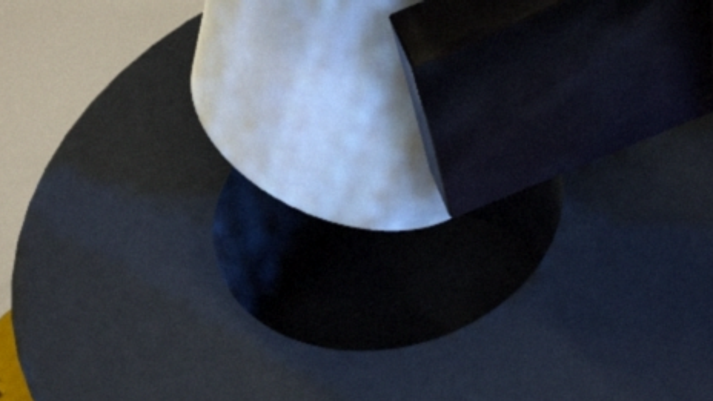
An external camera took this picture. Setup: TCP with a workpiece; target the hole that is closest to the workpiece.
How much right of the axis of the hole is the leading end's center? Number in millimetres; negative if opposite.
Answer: -2.4
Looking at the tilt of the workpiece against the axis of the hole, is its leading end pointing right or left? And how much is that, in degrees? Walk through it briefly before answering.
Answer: Leading end at x=343, y=119
10 mm back along its center line: x=371, y=50
If it were straight, that would be at x=327, y=54
The difference has a component of 43.2 px right
At about 8.97 px/mm, that's 43.2 / 8.97 = 4.8 mm
Its tail end leans asin(4.8 / 10) = 29° that way, so its leading end points left
Final answer: 29° left
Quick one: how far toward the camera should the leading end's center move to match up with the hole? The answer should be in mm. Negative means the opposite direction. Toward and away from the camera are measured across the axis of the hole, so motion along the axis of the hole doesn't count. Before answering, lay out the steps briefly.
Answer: Leading end at x=343, y=119, hole at x=383, y=203
Gap along the axis ≈ 12.0 mm
Pushed straight in, it lands at x=360, y=187
Its miss has a component of 20.6 px away from the camera
Scale that way ≈ 5.87 px/mm
Offset = 20.6 / 5.87 = 3.5 mm
Final answer: 3.5
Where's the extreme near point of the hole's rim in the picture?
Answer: x=417, y=345
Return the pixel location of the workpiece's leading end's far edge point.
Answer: x=320, y=19
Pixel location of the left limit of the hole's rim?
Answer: x=212, y=246
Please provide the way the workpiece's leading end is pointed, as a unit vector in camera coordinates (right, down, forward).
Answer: [-0.29, 0.54, 0.79]
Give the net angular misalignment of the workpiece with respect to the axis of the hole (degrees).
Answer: 29
